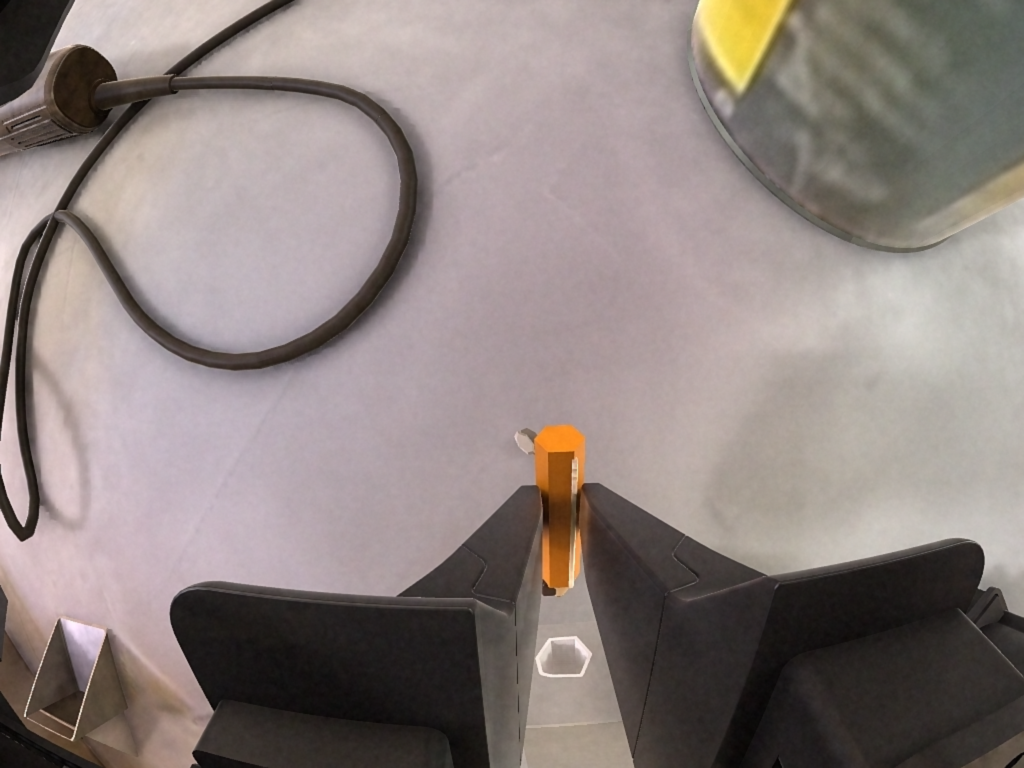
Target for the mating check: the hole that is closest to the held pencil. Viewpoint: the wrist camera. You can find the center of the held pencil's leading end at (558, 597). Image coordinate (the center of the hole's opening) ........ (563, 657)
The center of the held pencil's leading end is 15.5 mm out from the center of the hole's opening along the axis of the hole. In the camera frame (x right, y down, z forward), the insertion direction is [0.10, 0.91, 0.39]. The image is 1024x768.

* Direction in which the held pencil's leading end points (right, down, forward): [0.05, 0.86, 0.51]
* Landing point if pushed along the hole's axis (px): (561, 633)
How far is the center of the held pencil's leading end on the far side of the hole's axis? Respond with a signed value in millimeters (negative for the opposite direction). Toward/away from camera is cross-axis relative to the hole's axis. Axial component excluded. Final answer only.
+8.7
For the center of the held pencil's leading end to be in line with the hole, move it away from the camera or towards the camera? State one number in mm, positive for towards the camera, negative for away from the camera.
+8.7
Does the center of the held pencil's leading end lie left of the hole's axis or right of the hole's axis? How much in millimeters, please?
0.1 mm left
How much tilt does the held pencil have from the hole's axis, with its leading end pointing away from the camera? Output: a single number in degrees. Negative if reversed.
+7
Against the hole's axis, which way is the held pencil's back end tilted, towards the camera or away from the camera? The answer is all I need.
Towards
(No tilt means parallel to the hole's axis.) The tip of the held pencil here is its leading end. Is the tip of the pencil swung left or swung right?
It's swung left.
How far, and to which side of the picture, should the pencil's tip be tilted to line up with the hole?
3° to the right
